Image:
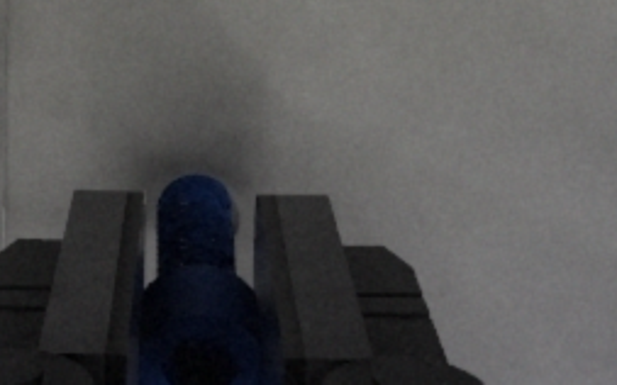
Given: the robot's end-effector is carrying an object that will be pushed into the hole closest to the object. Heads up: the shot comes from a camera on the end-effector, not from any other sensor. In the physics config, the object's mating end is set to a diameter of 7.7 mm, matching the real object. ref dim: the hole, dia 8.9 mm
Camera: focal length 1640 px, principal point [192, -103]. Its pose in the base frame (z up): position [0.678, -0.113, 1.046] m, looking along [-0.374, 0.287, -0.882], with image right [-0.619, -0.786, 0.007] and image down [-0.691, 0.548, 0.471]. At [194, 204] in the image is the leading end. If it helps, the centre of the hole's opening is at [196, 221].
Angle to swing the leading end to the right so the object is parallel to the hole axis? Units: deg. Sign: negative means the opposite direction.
1

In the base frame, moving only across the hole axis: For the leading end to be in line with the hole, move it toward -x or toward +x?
-x

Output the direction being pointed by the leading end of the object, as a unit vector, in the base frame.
[-0.06, 0.06, -1.00]

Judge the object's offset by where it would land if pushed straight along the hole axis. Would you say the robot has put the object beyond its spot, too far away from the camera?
No

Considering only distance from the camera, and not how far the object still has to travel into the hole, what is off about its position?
It is too close to the camera

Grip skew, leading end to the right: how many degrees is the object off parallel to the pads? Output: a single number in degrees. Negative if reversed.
-1

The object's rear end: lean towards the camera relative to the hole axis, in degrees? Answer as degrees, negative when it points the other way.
5

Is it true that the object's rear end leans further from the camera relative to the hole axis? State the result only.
no

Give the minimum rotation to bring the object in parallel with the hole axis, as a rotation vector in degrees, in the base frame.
[-4, -4, 0]

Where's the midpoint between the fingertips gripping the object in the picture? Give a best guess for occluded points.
[200, 319]

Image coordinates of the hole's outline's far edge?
[196, 254]

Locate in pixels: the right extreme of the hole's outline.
[238, 220]

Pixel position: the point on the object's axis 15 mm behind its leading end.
[197, 291]

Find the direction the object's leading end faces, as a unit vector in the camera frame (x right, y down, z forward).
[-0.02, -0.39, 0.92]

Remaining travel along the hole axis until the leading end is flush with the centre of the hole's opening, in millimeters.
1.1 mm

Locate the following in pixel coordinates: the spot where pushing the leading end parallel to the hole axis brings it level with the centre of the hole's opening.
[194, 197]

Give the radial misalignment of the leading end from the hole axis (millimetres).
3.2
